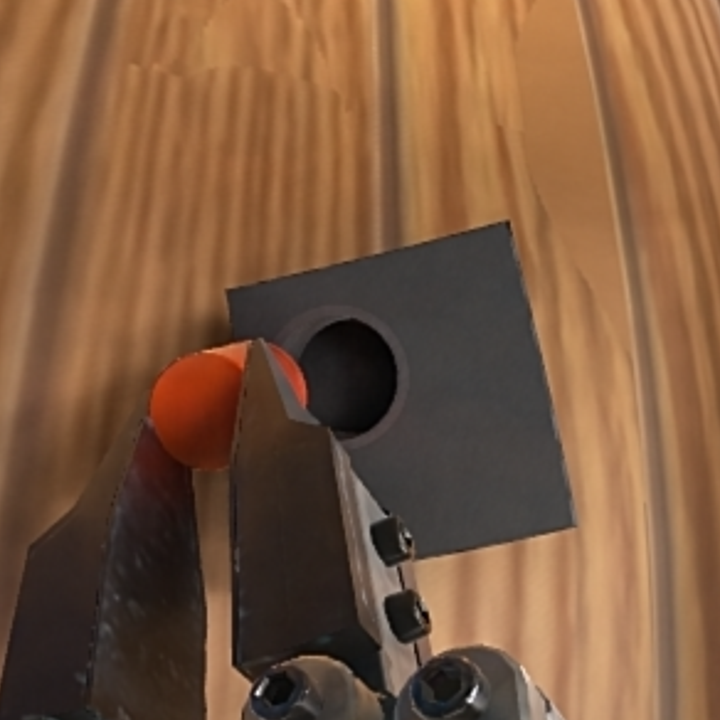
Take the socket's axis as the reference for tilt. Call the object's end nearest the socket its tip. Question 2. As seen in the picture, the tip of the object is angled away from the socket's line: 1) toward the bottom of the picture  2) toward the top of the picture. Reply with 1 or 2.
2
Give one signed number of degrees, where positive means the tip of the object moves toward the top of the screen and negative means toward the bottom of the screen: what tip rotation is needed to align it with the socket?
-4
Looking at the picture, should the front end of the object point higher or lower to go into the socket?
lower
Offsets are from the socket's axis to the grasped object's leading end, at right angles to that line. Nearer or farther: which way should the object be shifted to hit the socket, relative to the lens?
Nearer
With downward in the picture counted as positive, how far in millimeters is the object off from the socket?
+0.9 mm
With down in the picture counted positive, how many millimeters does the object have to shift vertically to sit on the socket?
-0.9 mm
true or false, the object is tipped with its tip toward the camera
false
